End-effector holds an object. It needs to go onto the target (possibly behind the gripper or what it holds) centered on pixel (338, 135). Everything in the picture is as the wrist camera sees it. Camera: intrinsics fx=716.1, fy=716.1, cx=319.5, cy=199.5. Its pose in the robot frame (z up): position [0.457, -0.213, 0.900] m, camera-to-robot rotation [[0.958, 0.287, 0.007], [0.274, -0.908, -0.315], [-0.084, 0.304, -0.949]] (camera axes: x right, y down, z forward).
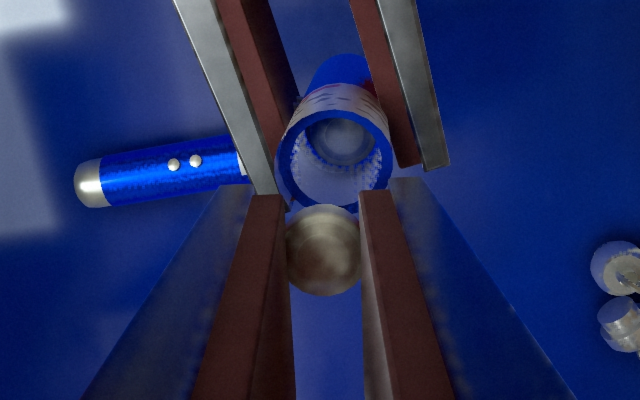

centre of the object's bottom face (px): [323, 244]
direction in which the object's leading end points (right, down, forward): [0.01, -0.31, 0.95]
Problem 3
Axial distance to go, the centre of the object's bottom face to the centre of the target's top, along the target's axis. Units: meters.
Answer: Unclear when looking along the axis: roughly 0.0170 to 0.0280 m. A side view would settle it.
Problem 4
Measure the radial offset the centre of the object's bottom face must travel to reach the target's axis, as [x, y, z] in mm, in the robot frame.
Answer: [-1.6, 5.8, 0.0]
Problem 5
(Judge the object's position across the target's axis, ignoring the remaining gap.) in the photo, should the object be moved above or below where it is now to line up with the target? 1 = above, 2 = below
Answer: 1
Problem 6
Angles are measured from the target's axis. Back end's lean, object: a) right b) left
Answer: a
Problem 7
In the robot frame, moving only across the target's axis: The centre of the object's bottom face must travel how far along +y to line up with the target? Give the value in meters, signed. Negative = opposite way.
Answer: +0.0058
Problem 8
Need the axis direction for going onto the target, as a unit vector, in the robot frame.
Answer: [0.00, 0.00, -1.00]
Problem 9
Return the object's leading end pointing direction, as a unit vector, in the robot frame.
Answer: [-0.07, -0.01, -1.00]
